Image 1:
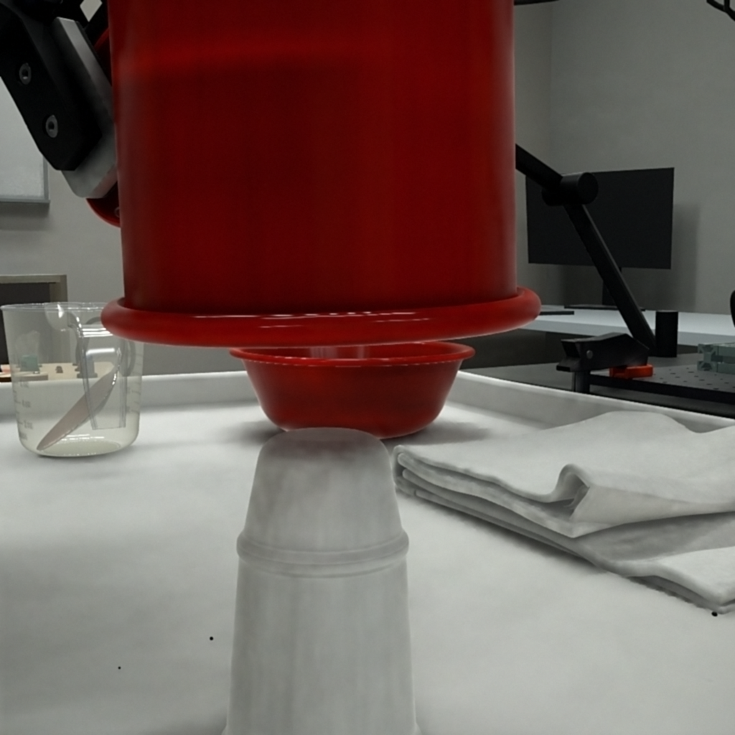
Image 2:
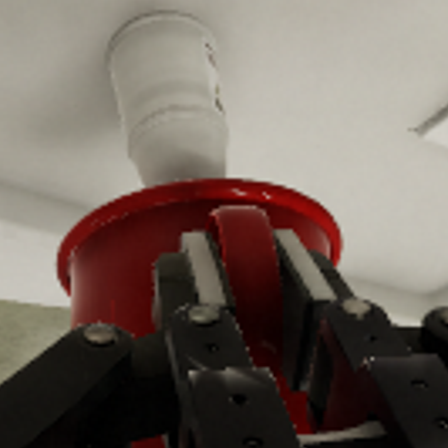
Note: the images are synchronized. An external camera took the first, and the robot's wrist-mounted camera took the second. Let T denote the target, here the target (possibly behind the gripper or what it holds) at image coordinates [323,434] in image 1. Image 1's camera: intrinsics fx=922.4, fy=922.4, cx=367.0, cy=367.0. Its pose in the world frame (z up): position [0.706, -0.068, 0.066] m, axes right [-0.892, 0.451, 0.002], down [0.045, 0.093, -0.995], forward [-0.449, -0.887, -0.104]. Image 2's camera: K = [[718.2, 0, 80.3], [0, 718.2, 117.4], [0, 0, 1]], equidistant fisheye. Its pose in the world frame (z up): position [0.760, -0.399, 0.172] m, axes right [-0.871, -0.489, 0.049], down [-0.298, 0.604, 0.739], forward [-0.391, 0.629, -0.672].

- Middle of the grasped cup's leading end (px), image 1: [323, 321]
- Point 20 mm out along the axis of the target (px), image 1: [323, 342]
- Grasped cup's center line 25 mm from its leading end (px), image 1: [319, 202]
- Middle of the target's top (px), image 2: [188, 196]
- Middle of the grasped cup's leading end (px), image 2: [199, 258]
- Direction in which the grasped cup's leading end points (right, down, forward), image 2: [0.01, -0.75, 0.66]
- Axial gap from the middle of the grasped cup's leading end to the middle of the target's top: 24.6 mm
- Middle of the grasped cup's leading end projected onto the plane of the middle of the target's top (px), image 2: [188, 196]
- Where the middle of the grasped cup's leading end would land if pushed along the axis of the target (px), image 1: [323, 434]

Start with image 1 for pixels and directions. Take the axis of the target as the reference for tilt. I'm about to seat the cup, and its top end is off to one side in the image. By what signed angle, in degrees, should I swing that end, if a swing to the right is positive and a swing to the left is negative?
2°

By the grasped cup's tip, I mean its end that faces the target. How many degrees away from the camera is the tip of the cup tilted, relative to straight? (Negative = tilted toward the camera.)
3°

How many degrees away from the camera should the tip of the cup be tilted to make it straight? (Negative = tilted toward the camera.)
-3°
